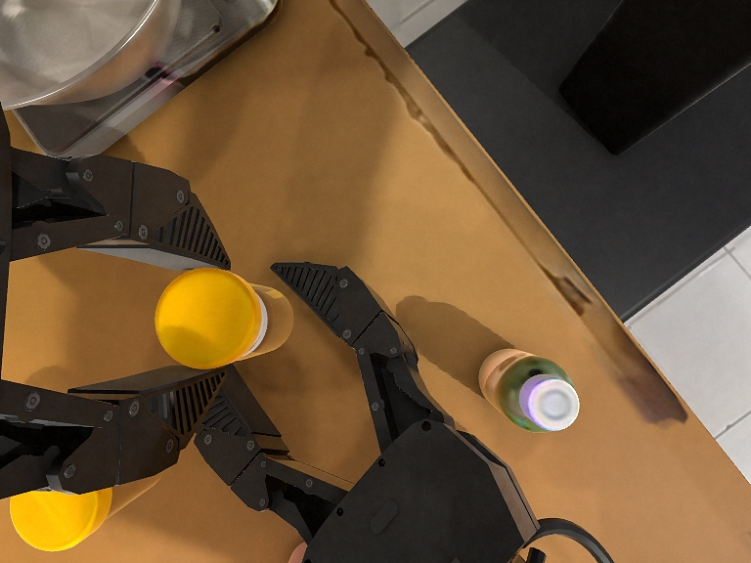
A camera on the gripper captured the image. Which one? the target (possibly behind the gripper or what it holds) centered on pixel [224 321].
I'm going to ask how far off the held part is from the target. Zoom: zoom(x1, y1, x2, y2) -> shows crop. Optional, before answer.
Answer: zoom(150, 250, 320, 420)
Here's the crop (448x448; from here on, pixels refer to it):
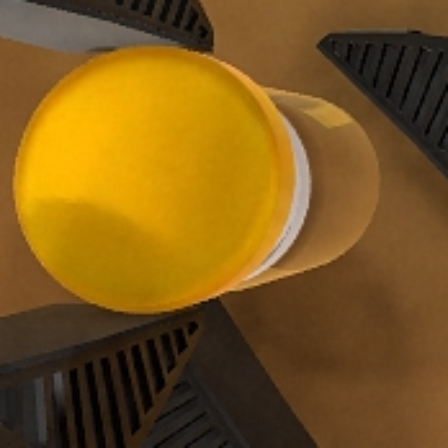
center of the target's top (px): (196, 186)
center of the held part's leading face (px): (170, 178)
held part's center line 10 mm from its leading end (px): (148, 177)
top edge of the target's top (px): (195, 83)
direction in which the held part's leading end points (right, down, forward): [0.01, 0.09, 1.00]
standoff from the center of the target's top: 13.1 mm
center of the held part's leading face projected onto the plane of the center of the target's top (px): (199, 177)
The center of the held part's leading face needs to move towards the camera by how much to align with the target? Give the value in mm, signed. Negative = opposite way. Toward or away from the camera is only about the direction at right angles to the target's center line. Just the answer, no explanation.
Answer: -0.5
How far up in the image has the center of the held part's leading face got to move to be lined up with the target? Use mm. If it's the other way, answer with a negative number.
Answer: -1.8
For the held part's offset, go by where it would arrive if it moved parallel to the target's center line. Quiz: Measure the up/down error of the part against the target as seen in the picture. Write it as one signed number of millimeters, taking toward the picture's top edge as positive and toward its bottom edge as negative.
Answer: +1.8 mm
